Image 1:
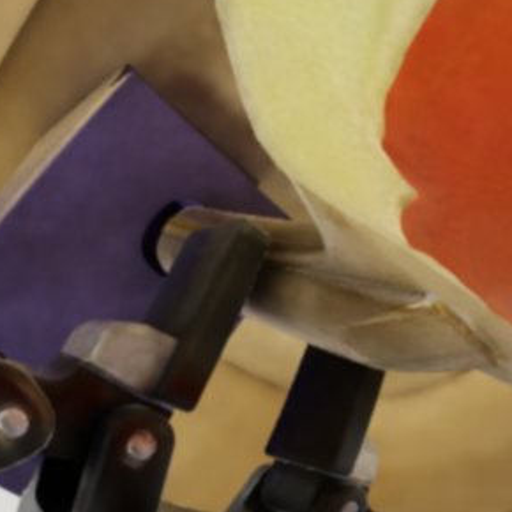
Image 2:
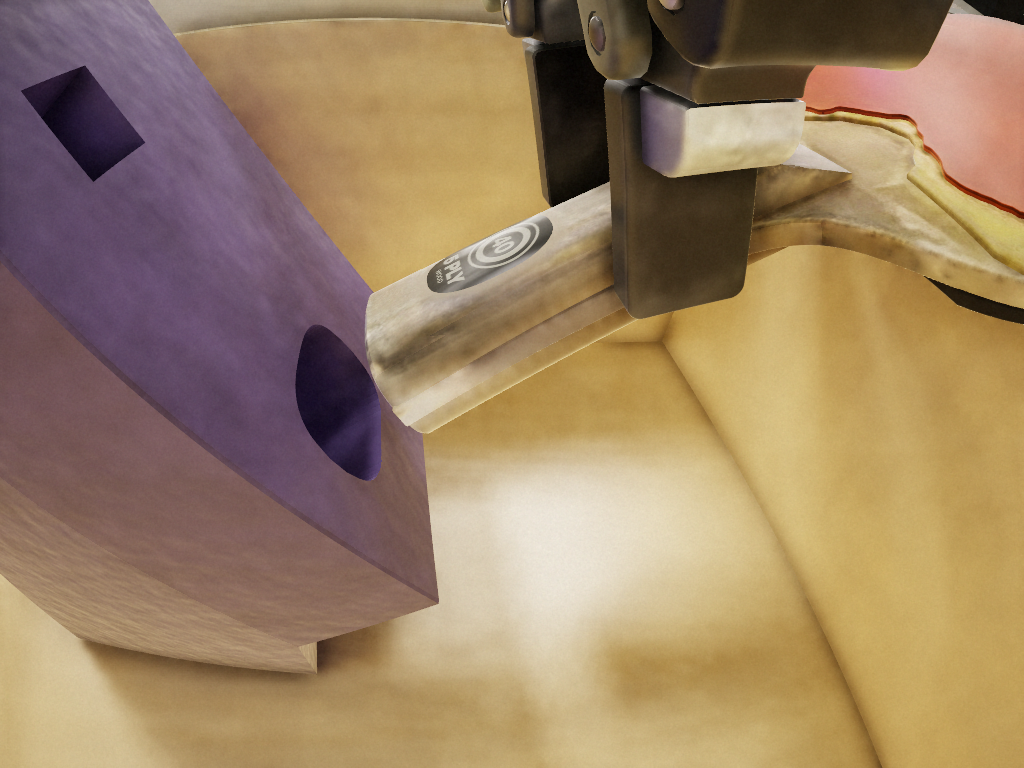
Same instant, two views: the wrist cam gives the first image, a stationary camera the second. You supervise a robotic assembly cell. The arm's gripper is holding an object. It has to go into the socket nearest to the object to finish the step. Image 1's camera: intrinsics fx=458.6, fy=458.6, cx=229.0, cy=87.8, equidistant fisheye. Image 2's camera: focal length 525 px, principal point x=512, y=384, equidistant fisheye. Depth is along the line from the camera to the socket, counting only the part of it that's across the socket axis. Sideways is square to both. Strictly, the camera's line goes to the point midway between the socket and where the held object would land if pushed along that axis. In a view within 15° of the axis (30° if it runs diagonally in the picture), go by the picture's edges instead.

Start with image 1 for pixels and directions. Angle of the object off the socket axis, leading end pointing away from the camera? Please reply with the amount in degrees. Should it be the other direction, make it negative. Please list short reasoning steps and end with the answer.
Leading end at x=203, y=254
50 mm back along its center line: x=292, y=281
If it were straight, that would be at x=289, y=287
The difference has a component of 0.3 px further from the camera
At about 3.39 px/mm, that's 0.3 / 3.39 = 0.1 mm
Its back end leans asin(0.1 / 50) = 0° that way
Final answer: 0

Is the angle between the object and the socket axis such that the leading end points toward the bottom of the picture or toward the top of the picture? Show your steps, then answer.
Leading end at x=203, y=254
50 mm back along its center line: x=292, y=281
If it were straight, that would be at x=289, y=287
The difference has a component of 6.3 px toward the top of the picture
At about 4.2 px/mm, that's 6.3 / 4.2 = 1.5 mm
Its back end leans asin(1.5 / 50) = 2° that way, so its leading end points toward the bottom of the picture
Final answer: Down

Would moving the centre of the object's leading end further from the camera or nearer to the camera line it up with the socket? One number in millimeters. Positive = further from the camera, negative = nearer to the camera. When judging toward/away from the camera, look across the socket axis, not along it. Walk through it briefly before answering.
Image 1: leading end at x=203, y=254, socket at x=191, y=249
Image 2: leading end at x=393, y=364, socket at x=342, y=398
Let g be the gap along the axis, d the offset away from image 1's camera, and s the offset downward in image 1
s ≈ 0.1 mm
In image 1 it looks 4.1 mm out along the axis: 0.41 g + 0.91 d = 4.1
In image 2 it looks 12.8 mm out along the axis: 0.89 g - 0.3 d - 0.35 s = 12.8
Solving: g = 13.8 mm, d = -1.7 mm
Final answer: 1.7
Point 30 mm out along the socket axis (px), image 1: x=230, y=264
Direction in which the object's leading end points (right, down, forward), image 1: [-0.46, 0.18, 0.87]
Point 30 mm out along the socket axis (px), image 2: x=461, y=334
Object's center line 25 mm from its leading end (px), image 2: x=499, y=310
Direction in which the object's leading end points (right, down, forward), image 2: [-0.89, 0.42, 0.16]
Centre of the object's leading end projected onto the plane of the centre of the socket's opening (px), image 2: x=341, y=392
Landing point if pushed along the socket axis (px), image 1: x=187, y=247
